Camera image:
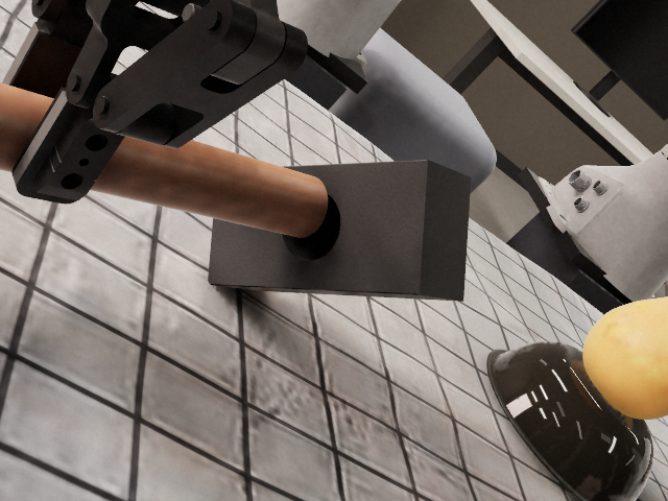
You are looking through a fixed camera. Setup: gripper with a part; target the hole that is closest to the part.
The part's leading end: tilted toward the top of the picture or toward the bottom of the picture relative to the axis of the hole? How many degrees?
down, 1°
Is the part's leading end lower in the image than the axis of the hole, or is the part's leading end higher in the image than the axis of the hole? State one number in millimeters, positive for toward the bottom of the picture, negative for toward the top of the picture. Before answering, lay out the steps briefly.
Leading end at (306, 207), hole at (310, 225)
Gap along the axis ≈ 3.0 mm
Pushed straight in, it lands at (310, 208)
Its miss has a component of 16.5 px toward the top of the picture
Scale that way ≈ 2.41 px/mm
Offset = 16.5 / 2.41 = 6.8 mm
=> -6.8
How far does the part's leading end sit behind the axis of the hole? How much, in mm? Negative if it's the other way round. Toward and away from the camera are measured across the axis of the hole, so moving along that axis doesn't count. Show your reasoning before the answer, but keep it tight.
Leading end at (306, 207), hole at (310, 225)
Gap along the axis ≈ 3.0 mm
Pushed straight in, it lands at (310, 208)
Its miss has a component of 3.9 px away from the viewer
Scale that way ≈ 1.95 px/mm
Offset = 3.9 / 1.95 = 2.0 mm
=> 2.0
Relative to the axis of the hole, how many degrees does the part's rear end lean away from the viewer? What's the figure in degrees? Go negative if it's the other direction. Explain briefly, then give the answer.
If it were straight, the part would be seen about 36° from end-on
It's seen about 47° from end-on
Its rear end leans 47 - 36 = 11° away from the viewer, so its leading end points toward the viewer
=> 11
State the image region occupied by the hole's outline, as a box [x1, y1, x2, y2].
[282, 189, 340, 260]
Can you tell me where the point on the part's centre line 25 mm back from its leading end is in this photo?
(261, 194)
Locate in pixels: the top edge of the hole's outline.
(319, 190)
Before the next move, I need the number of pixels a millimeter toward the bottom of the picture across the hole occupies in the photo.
2.4
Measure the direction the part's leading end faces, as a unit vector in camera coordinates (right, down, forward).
[0.69, 0.16, 0.71]
